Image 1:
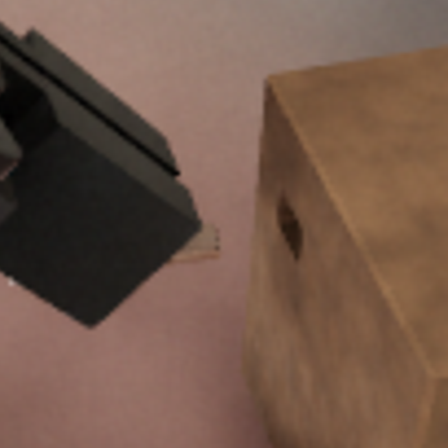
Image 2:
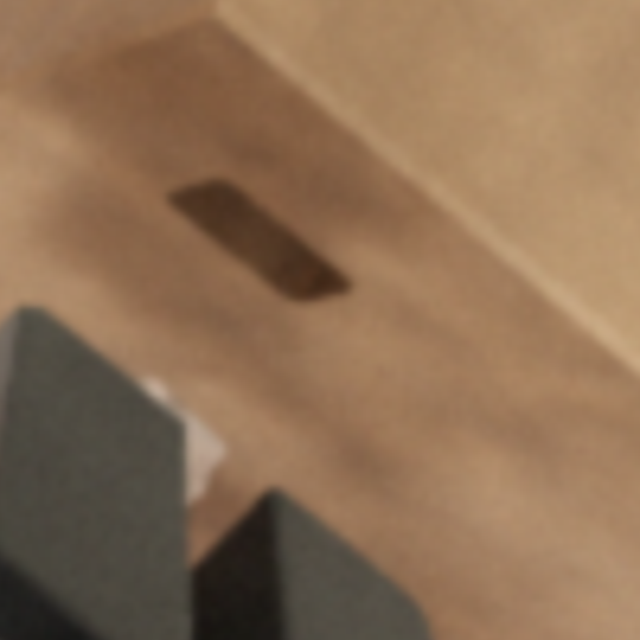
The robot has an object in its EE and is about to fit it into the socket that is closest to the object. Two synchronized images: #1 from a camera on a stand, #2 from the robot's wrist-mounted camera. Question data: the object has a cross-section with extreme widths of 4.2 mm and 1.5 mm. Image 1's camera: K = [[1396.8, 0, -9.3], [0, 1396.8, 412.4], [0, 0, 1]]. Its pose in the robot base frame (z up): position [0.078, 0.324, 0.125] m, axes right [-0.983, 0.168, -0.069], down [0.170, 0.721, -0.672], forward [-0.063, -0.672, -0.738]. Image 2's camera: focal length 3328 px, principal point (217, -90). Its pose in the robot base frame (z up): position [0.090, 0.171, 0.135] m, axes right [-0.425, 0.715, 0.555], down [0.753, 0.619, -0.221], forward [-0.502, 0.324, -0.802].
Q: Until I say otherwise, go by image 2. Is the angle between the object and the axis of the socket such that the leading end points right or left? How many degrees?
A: right, 5°
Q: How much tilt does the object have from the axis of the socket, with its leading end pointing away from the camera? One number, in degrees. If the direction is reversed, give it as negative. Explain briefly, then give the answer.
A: If it were straight, the object would be seen about 68° from end-on
It's seen about 67° from end-on
Its tail end leans 68 - 67 = 1° toward the camera, so its leading end points away from the camera
=> 1
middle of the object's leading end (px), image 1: (218, 239)
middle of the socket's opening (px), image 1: (289, 226)
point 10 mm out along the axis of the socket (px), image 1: (193, 242)
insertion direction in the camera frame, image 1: [0.98, -0.17, 0.06]
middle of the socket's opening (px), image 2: (259, 242)
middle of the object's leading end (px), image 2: (183, 412)
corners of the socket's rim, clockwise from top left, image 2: (158, 195), (223, 176), (360, 289), (293, 304)
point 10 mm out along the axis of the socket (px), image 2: (143, 463)
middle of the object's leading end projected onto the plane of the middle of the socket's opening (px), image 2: (268, 247)
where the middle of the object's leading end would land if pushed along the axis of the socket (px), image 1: (290, 227)
